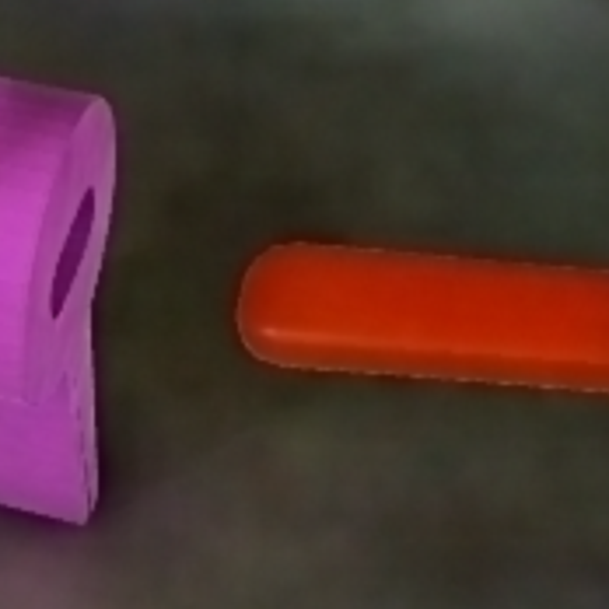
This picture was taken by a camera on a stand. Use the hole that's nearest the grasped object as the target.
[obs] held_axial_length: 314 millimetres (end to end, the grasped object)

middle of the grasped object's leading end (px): [243, 299]
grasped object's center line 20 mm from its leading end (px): [402, 313]
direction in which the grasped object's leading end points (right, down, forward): [-0.96, -0.07, 0.27]
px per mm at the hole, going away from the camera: 1.7
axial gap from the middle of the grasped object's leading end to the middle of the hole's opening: 21 mm
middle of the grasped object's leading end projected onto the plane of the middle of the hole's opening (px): [84, 265]

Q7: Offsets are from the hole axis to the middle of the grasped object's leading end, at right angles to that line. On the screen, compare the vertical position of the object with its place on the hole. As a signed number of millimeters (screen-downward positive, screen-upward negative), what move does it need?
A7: -1 mm

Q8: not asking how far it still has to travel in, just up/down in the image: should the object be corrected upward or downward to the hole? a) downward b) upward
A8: b

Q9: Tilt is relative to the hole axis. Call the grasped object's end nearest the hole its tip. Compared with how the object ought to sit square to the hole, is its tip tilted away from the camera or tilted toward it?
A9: Away from the camera

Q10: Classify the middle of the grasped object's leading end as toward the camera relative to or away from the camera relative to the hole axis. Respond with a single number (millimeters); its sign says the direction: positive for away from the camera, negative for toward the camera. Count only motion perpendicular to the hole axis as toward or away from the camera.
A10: 8

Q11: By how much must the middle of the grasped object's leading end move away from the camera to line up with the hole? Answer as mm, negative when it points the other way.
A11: -8

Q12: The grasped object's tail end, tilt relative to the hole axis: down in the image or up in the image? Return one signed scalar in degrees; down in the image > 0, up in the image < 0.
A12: -7

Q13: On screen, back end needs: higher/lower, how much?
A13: Lower, 7°
